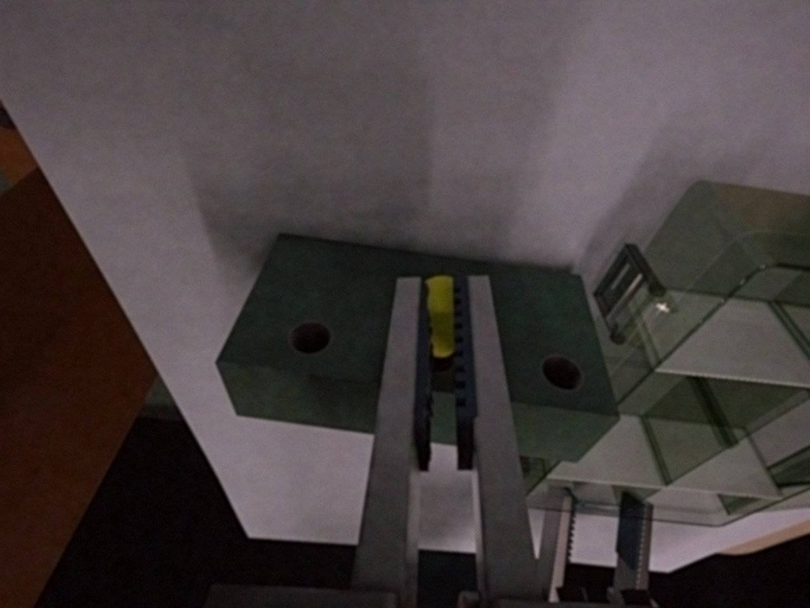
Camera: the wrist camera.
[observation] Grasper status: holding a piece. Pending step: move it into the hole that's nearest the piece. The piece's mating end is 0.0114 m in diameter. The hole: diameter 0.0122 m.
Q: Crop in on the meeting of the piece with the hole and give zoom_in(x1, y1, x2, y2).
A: zoom_in(370, 260, 500, 390)
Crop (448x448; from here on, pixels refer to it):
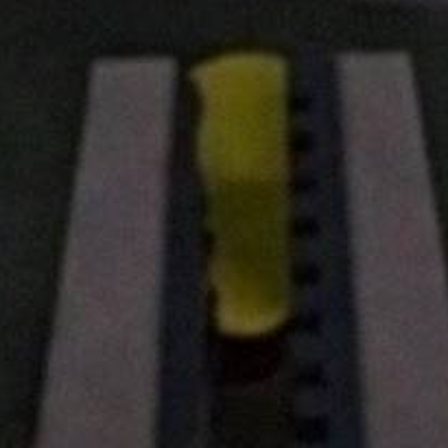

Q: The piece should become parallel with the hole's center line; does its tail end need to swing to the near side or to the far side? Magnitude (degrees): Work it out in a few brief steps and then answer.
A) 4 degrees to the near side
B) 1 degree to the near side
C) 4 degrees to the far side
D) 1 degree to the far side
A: Leading end at (242, 301)
20 mm back along its center line: (249, 151)
If it were straight, that would be at (284, 146)
The difference has a component of 12.0 px to the near side
At about 9.34 px/mm, that's 12.0 / 9.34 = 1.3 mm
Its tail end leans asin(1.3 / 20) = 4° that way, so its leading end points to the far side
=> C

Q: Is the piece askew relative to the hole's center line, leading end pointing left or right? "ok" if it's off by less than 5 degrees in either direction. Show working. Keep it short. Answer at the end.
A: Leading end at (242, 301)
20 mm back along its center line: (249, 151)
If it were straight, that would be at (284, 146)
The difference has a component of 32.6 px left
At about 13.08 px/mm, that's 32.6 / 13.08 = 2.5 mm
Its tail end leans asin(2.5 / 20) = 7° that way, so its leading end points right
=> right

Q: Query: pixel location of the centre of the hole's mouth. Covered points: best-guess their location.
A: (228, 327)

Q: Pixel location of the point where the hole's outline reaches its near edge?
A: (213, 382)

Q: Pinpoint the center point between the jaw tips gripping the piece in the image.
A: (253, 173)

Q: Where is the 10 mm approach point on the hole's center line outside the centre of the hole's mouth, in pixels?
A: (246, 257)

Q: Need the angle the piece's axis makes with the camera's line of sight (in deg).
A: 35 degrees

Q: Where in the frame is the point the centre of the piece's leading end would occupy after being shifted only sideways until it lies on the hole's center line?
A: (235, 301)

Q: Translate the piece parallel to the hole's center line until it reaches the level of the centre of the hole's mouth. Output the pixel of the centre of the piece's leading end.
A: (235, 327)

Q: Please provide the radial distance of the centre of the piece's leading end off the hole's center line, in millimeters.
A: 0.7 mm

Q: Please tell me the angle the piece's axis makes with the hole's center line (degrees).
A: 8 degrees
